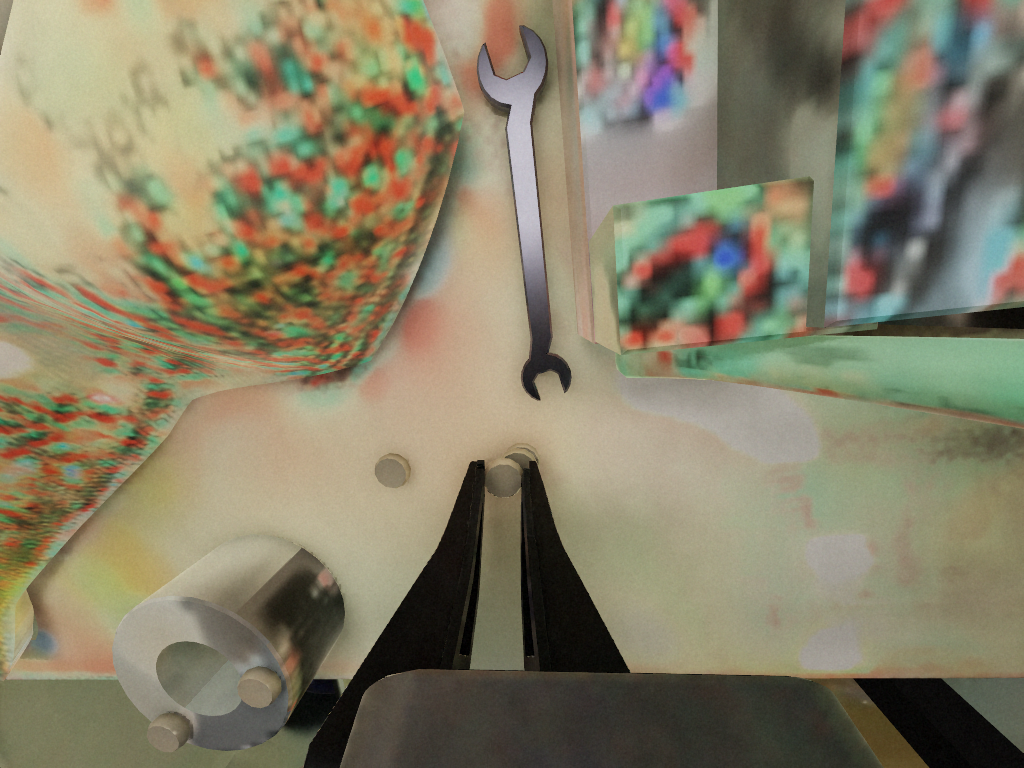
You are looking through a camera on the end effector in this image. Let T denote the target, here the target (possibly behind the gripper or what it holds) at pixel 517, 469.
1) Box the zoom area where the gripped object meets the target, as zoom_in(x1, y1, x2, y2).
zoom_in(450, 430, 560, 540)
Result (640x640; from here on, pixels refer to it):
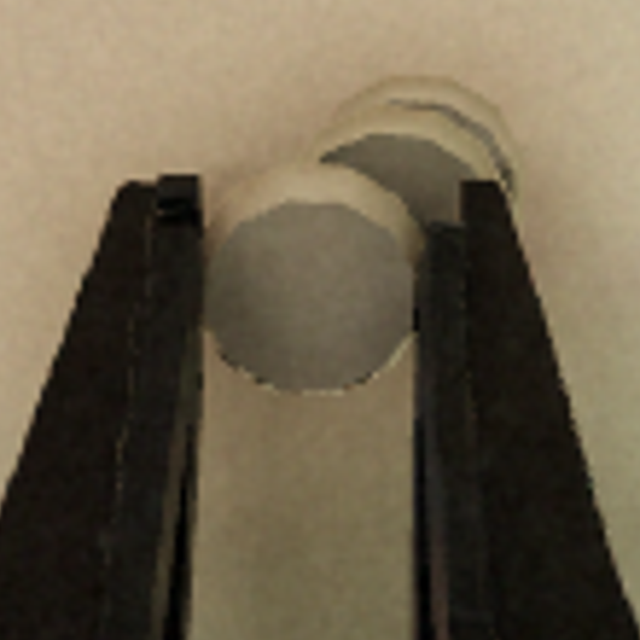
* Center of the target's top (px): (392, 229)
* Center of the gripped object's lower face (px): (311, 265)
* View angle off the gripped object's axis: 27.7°
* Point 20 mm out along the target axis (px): (370, 380)
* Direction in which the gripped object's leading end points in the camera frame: [-0.01, -0.22, 0.98]
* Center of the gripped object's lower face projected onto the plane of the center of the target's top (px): (316, 245)
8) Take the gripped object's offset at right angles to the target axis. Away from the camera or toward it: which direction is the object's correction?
Toward the camera.
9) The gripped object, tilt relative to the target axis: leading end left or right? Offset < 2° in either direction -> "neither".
Left
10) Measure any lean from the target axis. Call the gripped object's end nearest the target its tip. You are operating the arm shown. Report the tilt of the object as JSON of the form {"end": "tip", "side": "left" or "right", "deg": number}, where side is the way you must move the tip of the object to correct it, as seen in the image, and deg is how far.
{"end": "tip", "side": "right", "deg": 5.3}
